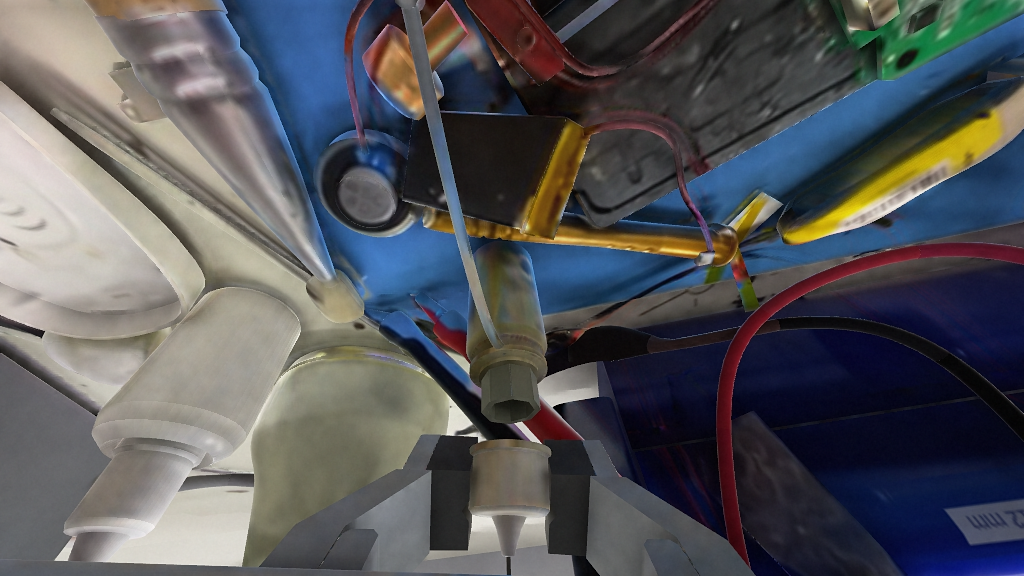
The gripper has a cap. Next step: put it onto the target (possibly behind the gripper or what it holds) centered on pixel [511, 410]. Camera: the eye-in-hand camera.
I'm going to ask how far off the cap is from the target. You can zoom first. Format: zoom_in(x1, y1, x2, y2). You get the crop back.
zoom_in(330, 316, 590, 576)
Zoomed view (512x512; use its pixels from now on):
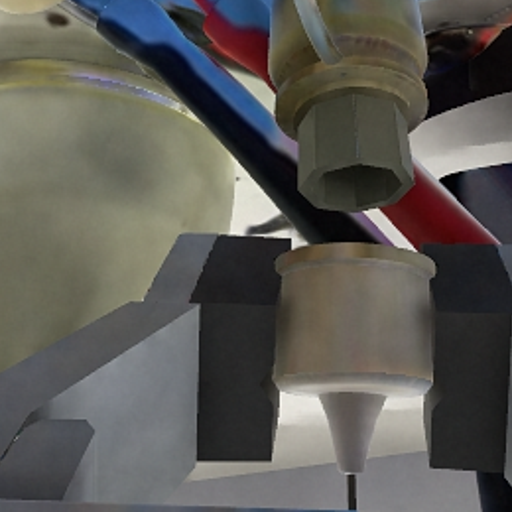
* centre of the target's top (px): (357, 186)
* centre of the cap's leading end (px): (355, 266)
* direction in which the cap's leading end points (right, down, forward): [0.02, -0.75, 0.66]
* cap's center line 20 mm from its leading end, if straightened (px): (368, 479)
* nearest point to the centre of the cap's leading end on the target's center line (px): (360, 232)
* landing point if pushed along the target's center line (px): (352, 223)
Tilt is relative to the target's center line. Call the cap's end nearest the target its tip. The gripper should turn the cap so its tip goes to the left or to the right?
So the tip goes to the left.
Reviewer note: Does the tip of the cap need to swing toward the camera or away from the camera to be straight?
The tip needs to swing 6° away from the camera.
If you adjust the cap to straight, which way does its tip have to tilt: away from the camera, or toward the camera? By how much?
Away from the camera, 6 degrees
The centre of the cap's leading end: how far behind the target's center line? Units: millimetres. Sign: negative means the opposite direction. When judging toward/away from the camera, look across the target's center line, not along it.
+10
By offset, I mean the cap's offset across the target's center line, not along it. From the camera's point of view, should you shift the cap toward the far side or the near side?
The near side
